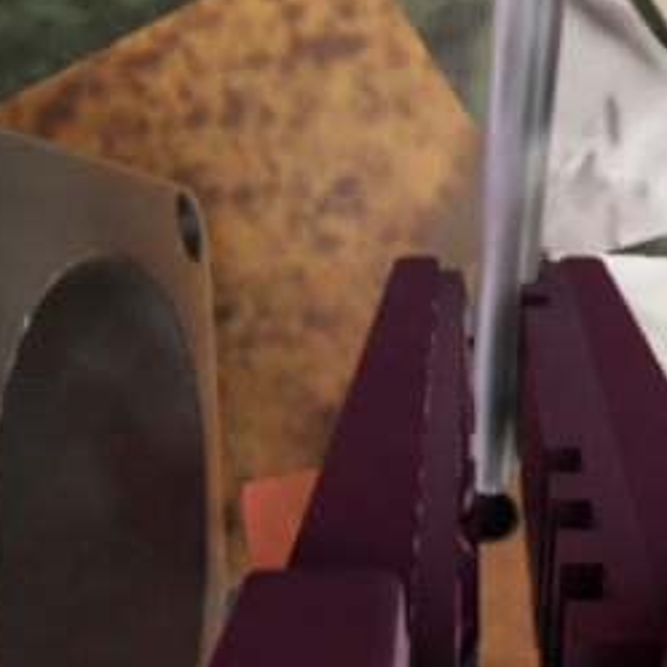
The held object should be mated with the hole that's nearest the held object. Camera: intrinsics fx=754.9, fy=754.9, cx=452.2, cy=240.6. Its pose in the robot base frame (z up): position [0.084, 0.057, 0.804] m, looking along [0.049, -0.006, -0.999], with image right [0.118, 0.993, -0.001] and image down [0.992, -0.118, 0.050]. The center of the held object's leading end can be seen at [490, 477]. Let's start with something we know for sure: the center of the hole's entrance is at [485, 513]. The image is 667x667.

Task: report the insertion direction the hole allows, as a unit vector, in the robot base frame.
[0.88, -0.14, -0.46]

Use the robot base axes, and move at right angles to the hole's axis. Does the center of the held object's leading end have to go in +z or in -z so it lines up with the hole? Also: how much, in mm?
0 mm
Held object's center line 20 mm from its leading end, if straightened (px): [503, 305]
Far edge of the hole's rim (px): [487, 489]
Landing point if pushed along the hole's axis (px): [487, 509]

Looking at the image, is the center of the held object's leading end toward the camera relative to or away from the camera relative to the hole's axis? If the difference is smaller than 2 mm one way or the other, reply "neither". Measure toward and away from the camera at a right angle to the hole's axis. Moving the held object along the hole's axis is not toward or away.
neither

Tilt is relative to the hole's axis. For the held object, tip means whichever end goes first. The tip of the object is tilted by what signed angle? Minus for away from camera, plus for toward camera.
+4°
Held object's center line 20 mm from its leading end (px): [505, 295]
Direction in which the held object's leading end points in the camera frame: [-0.04, 0.90, 0.43]

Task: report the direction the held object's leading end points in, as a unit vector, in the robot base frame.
[0.91, -0.15, -0.39]
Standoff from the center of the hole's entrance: 5 mm

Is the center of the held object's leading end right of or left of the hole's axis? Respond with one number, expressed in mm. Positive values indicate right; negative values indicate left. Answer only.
0
